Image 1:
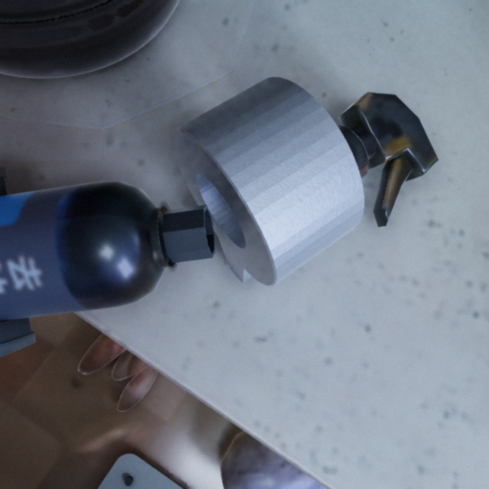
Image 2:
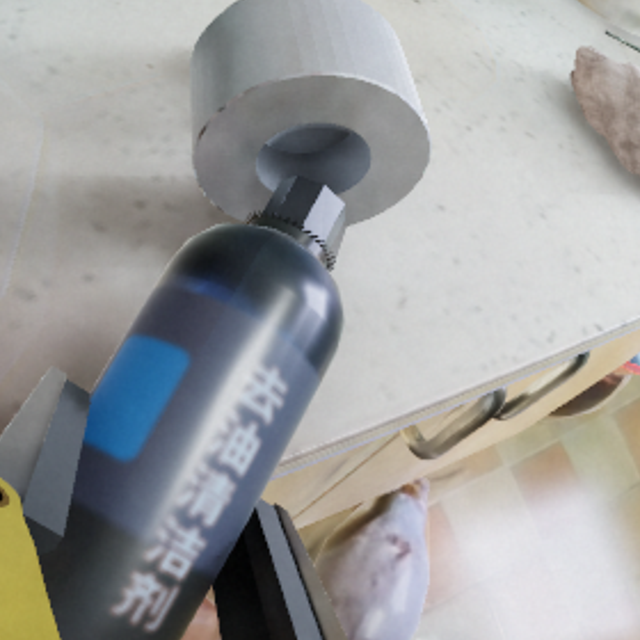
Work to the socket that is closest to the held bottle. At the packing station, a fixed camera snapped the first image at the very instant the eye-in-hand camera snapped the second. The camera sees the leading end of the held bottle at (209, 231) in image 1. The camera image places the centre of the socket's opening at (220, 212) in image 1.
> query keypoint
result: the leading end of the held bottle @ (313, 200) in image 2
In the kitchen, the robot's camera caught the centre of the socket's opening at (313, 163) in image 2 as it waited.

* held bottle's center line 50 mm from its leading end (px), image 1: (86, 247)
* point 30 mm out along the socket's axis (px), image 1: (150, 256)
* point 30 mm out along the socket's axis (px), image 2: (328, 252)
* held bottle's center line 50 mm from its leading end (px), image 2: (229, 348)
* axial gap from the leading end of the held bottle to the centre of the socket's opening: 6 mm
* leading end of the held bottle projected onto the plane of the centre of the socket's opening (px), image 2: (310, 184)
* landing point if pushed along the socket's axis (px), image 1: (221, 223)
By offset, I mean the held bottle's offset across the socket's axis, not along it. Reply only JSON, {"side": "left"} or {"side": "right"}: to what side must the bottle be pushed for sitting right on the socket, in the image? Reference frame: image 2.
{"side": "right"}
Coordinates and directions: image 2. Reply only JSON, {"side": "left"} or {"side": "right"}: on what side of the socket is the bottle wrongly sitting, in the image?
{"side": "left"}
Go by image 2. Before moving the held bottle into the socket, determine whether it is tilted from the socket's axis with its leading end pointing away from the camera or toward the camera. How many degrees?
toward, 1.4°
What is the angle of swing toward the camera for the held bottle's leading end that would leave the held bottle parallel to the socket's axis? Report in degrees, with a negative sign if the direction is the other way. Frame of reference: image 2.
-1.4
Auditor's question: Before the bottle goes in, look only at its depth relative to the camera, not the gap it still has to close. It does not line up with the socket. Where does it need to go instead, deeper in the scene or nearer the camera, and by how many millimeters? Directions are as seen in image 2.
Nearer the camera, 9 mm
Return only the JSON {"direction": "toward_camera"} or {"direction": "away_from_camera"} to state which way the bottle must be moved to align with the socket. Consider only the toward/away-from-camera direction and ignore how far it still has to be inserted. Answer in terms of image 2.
{"direction": "toward_camera"}
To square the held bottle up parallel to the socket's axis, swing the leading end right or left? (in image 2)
left
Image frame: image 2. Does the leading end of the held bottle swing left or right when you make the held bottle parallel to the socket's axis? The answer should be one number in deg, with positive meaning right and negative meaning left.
-31.7
